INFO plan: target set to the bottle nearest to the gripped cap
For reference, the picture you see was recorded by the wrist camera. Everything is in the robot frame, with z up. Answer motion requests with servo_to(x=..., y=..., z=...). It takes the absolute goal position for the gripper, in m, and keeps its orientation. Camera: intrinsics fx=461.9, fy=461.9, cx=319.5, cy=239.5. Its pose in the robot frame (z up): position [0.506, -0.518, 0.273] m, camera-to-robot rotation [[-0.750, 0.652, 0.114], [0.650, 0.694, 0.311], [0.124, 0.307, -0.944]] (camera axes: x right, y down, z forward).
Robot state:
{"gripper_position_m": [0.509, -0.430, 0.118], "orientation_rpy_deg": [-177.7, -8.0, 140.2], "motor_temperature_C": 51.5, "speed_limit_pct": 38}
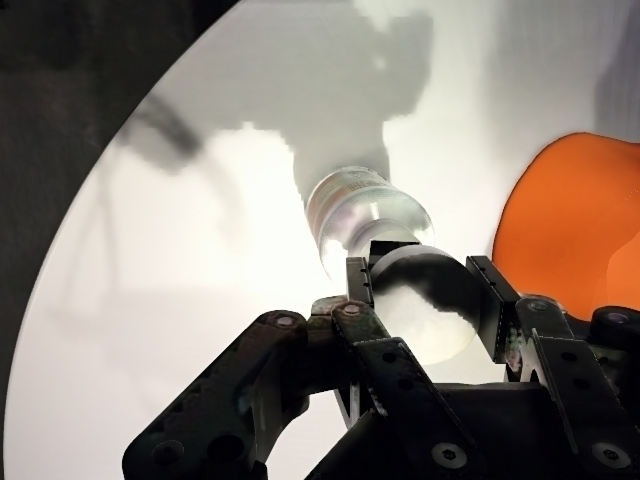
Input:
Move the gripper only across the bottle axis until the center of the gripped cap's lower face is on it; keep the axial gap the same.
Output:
servo_to(x=0.509, y=-0.432, z=0.118)
